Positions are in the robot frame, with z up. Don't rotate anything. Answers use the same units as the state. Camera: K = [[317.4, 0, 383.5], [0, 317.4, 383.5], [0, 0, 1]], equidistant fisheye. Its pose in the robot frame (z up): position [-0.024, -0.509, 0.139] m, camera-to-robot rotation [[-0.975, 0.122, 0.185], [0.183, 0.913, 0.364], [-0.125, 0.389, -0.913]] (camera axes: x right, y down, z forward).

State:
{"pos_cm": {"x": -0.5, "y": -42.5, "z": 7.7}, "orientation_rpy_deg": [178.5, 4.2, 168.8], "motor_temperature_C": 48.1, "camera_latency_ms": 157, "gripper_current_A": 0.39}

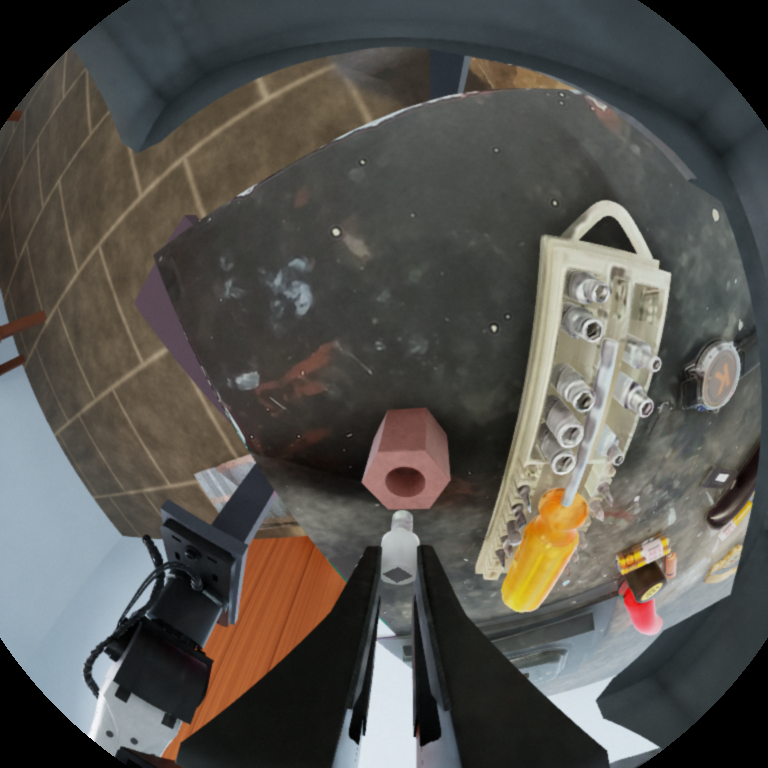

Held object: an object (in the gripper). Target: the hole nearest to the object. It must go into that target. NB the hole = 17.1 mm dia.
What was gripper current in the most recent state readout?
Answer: 0.39 A
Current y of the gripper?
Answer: -42.5
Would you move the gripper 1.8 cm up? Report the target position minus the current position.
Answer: {"x": 0.0, "y": 0.0, "z": 1.8}
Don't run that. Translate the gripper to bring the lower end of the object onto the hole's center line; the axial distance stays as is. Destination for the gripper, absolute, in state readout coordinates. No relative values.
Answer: {"x": -0.3, "y": -41.9, "z": 7.7}
